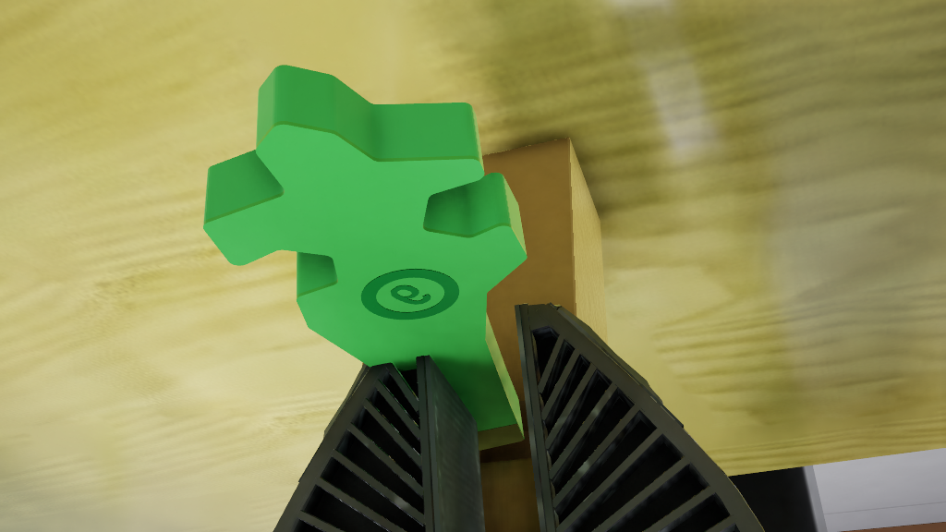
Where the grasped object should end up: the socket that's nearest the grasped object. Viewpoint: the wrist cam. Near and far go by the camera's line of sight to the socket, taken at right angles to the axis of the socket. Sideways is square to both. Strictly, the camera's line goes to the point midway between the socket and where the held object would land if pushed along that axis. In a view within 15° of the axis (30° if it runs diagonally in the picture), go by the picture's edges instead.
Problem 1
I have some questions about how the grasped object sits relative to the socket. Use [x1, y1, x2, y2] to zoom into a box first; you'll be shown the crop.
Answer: [350, 210, 640, 500]
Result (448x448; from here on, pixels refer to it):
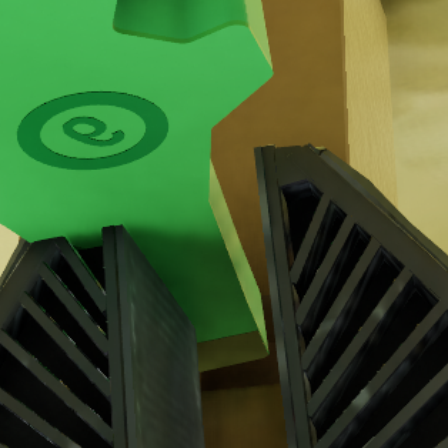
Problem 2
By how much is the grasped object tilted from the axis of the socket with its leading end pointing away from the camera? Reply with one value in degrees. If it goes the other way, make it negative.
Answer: +8
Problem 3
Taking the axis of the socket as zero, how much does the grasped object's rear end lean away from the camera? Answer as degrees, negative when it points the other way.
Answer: -8
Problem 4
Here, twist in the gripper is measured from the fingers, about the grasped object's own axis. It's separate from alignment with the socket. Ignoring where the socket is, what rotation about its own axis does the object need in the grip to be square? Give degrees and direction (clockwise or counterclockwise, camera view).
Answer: 2° clockwise
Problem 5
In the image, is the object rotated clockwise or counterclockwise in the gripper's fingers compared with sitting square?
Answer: counterclockwise
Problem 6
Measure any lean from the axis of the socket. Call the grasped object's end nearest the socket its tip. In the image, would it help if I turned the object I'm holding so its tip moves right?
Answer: Yes
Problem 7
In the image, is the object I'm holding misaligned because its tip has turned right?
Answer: No
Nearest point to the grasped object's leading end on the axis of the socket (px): [224, 328]
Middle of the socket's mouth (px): [234, 342]
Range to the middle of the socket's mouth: 15.0 cm
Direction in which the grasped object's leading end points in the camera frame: [0.20, 0.51, 0.84]
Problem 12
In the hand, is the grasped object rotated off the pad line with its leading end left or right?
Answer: Left
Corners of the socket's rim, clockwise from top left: [167, 307], [305, 290], [307, 381], [162, 395]
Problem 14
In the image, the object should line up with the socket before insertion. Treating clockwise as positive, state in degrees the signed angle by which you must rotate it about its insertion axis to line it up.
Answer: +7°
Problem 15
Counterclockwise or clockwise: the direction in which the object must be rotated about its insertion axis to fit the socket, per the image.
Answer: clockwise
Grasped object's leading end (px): [207, 341]
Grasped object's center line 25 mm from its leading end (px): [158, 249]
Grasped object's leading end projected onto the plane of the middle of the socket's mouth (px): [218, 355]
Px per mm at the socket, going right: 8.9
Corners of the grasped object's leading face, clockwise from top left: [150, 321], [256, 302], [265, 362], [156, 381]
